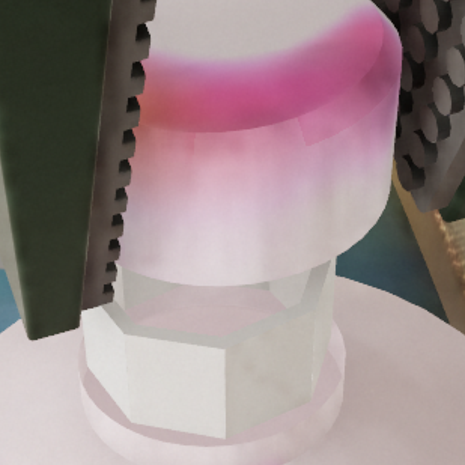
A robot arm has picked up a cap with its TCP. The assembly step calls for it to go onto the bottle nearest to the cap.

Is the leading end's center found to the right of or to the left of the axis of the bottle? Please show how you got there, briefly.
Leading end at (223,184), bottle at (205,259)
Gap along the axis ≈ 3.8 mm
Pushed straight on, it lands at (223,215)
Its miss has a component of 19.5 px to the right
Scale that way ≈ 11.47 px/mm
Offset = 19.5 / 11.47 = 1.7 mm
So: right
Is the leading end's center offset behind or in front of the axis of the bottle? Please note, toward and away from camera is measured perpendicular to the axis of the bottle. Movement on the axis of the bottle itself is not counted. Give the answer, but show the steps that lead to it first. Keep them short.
Leading end at (223,184), bottle at (205,259)
Gap along the axis ≈ 3.8 mm
Pushed straight on, it lands at (223,215)
Its miss has a component of 43.2 px away from the viewer
Scale that way ≈ 7.42 px/mm
Offset = 43.2 / 7.42 = 5.8 mm
So: behind
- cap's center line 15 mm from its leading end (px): (222,49)
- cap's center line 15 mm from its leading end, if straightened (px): (222,49)
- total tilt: 0°
